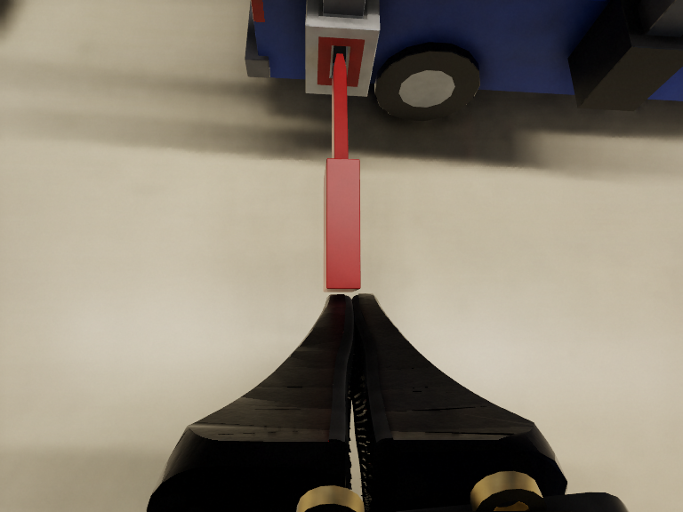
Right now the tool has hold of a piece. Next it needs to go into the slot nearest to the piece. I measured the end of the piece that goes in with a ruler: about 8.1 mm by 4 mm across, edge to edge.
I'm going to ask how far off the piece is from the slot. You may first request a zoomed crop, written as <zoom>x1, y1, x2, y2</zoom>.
<zoom>260, 0, 440, 180</zoom>
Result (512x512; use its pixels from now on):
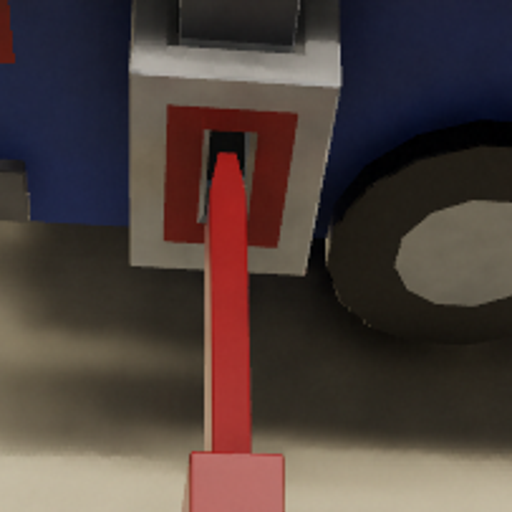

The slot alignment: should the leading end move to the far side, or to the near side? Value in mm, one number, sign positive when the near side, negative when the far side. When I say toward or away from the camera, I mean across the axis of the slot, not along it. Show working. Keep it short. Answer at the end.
Leading end at (225, 167), slot at (226, 180)
Gap along the axis ≈ 3.1 mm
Pushed straight in, it lands at (225, 143)
Its miss has a component of 36.1 px to the near side
Scale that way ≈ 6.63 px/mm
Offset = 36.1 / 6.63 = 5.4 mm
Answer: -5.4

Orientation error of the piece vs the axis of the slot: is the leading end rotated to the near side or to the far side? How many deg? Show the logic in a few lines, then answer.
Leading end at (225, 167)
30 mm back along its center line: (225, 432)
If it were straight, that would be at (220, 406)
The difference has a component of 30.8 px to the far side
At about 5.29 px/mm, that's 30.8 / 5.29 = 5.8 mm
Its tail end leans asin(5.8 / 30) = 11° that way, so its leading end points to the near side
Answer: Near side, 11 degrees

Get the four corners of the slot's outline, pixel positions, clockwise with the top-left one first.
(208, 133), (254, 137), (242, 222), (201, 219)

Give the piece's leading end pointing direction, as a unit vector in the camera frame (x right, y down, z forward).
[0.00, -0.99, 0.13]

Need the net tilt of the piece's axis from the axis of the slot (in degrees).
11 degrees
